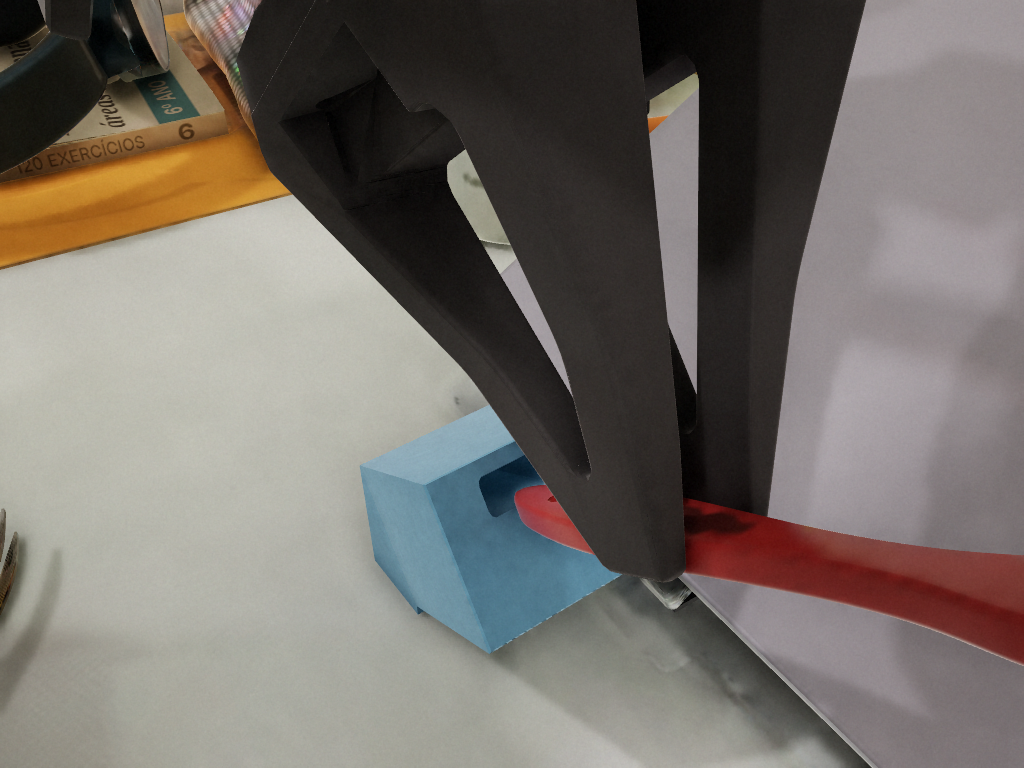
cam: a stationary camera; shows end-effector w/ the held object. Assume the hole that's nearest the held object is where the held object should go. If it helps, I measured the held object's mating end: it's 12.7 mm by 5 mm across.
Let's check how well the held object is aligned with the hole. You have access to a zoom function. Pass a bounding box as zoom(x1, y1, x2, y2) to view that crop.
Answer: zoom(420, 440, 600, 620)
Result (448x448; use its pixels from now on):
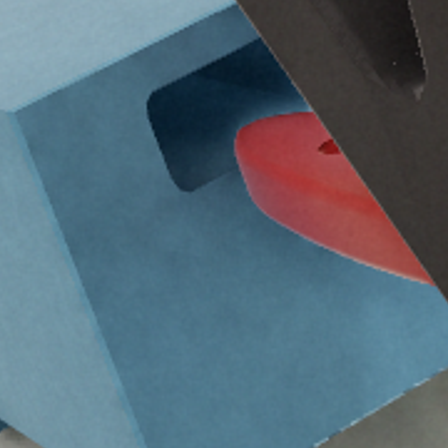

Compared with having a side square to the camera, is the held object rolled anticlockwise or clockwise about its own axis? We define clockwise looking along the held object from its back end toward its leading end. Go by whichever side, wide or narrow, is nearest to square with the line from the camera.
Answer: anticlockwise

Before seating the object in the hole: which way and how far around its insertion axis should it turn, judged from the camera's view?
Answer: counterclockwise 1.8°

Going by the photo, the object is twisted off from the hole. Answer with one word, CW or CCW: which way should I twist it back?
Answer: CCW

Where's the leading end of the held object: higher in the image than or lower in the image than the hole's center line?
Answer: lower

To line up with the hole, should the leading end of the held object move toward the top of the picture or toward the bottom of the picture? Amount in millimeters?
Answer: up, 3.5 mm

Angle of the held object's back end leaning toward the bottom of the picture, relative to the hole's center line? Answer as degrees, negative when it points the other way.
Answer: -1.8

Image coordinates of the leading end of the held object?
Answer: [257, 154]

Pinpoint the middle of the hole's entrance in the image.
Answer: [251, 101]

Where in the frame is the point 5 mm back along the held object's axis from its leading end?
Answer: [291, 161]

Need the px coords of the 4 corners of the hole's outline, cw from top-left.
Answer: [140, 97], [322, 6], [357, 104], [178, 198]

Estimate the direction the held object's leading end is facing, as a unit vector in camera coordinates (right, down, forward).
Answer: [-0.45, 0.02, 0.89]

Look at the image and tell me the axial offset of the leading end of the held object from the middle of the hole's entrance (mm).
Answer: 2.3 mm

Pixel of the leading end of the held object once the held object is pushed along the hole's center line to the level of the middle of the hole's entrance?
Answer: [242, 150]
